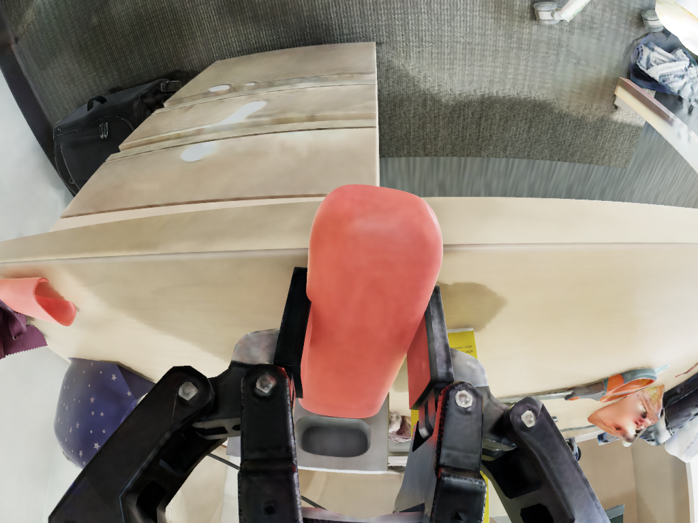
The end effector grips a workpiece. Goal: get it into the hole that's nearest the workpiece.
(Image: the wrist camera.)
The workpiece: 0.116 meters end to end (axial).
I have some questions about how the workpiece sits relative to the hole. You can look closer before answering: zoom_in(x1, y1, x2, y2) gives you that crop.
zoom_in(140, 140, 500, 500)
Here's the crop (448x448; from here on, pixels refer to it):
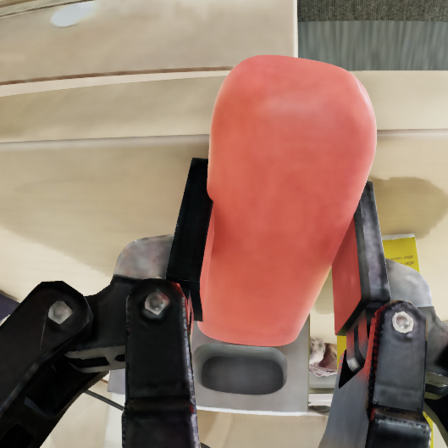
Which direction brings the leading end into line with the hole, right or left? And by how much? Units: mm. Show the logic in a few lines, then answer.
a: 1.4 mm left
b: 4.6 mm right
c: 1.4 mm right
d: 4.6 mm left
Leading end at (248, 321), hole at (238, 369)
Gap along the axis ≈ 18.8 mm
Pushed straight in, it lands at (249, 331)
Its miss has a component of 10.4 px right
Scale that way ≈ 2.25 px/mm
Offset = 10.4 / 2.25 = 4.6 mm
Answer: d
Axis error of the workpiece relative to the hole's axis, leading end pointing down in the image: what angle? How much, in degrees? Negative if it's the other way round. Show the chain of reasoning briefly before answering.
Leading end at (248, 321)
50 mm back along its center line: (264, 258)
If it were straight, that would be at (244, 278)
The difference has a component of 21.0 px up in the image
At about 3.01 px/mm, that's 21.0 / 3.01 = 7.0 mm
Its back end leans asin(7.0 / 50) = 8° that way, so its leading end points down in the image
Answer: 8
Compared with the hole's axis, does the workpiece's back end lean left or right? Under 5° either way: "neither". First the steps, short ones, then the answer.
Leading end at (248, 321)
50 mm back along its center line: (264, 258)
If it were straight, that would be at (244, 278)
The difference has a component of 20.0 px right
At about 3.3 px/mm, that's 20.0 / 3.3 = 6.1 mm
Its back end leans asin(6.1 / 50) = 7° that way, so its leading end points left
Answer: right
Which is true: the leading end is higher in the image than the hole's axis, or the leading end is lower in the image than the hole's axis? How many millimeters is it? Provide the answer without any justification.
17.8 mm higher
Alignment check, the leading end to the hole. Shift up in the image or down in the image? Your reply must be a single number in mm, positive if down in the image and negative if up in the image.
17.8
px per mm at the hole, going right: 2.3
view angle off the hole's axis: 9°
